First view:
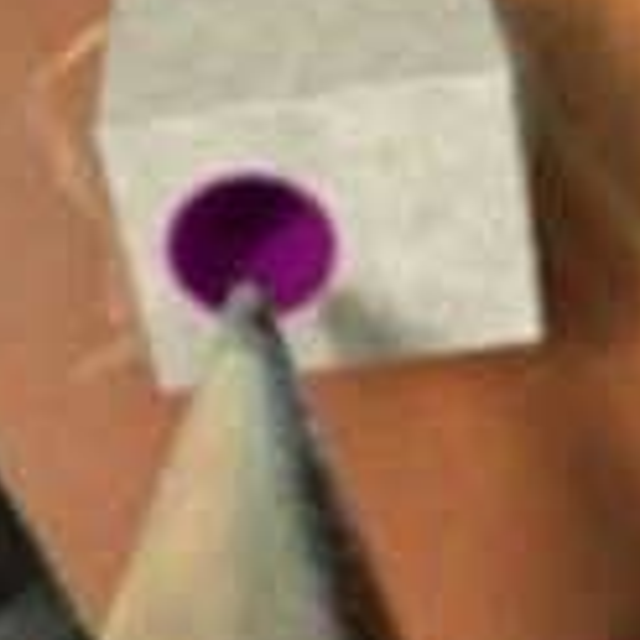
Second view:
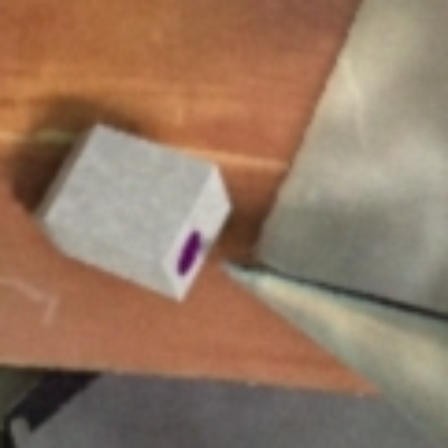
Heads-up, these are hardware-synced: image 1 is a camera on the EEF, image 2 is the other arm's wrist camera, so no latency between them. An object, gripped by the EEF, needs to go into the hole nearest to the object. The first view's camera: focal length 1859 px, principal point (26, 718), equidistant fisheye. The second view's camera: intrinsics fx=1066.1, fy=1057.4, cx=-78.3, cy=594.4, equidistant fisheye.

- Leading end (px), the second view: (219, 263)
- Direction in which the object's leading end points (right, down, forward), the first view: [0.07, -0.76, 0.65]
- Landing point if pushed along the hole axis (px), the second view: (188, 250)
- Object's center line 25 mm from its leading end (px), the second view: (280, 290)
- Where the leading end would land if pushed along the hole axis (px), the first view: (248, 228)
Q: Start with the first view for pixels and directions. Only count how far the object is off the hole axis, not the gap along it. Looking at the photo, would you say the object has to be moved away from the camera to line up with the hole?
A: Yes
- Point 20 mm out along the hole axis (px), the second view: (236, 272)
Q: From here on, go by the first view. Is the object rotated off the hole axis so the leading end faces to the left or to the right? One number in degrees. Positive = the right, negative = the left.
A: 0
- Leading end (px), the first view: (248, 288)
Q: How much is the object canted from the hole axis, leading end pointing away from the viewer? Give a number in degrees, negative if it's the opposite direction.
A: -5
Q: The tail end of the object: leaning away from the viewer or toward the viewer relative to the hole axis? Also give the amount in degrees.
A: 5 degrees away
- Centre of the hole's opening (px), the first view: (251, 248)
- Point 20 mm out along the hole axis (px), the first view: (252, 342)
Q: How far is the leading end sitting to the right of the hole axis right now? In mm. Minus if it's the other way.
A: -0.3
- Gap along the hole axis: 13.2 mm
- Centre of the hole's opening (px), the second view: (189, 253)
